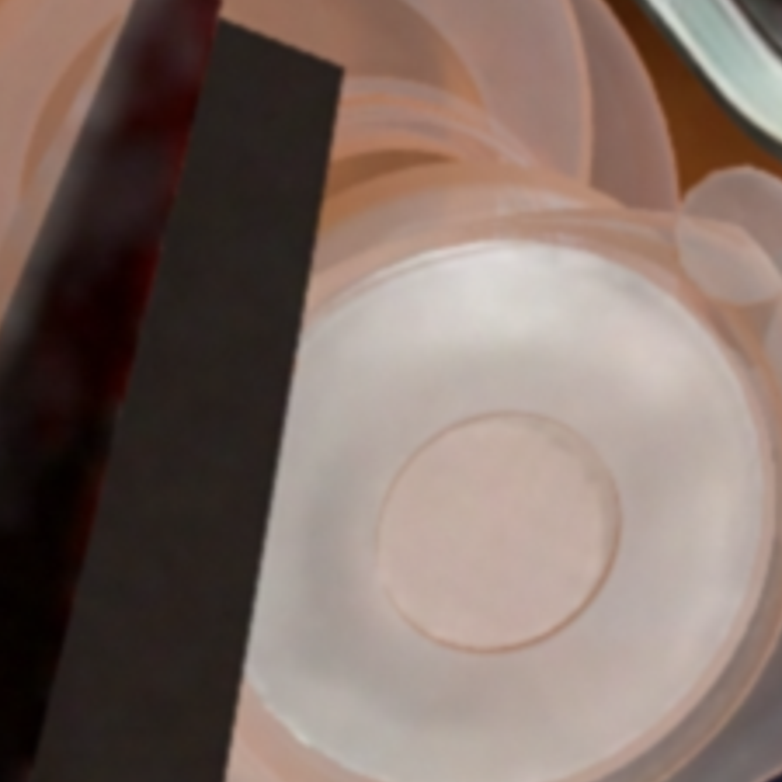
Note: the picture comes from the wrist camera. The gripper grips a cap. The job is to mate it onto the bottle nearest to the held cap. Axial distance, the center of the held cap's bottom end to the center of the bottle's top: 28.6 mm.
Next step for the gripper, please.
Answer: Swing the cap's back end 5 degrees right and 3 degrees up in the image, pivoting on its leading end. Move the cap 1 mm right and 2 mm down in the image. Then slide it straight on.
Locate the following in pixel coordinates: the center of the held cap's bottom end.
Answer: (459, 444)
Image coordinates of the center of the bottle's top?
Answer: (384, 350)
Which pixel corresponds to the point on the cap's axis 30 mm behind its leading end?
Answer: (553, 651)
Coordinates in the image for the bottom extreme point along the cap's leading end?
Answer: (457, 723)
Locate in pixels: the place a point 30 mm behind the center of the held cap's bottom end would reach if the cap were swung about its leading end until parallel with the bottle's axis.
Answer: (601, 620)
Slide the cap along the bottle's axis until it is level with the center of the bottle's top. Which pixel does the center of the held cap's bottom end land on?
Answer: (369, 332)
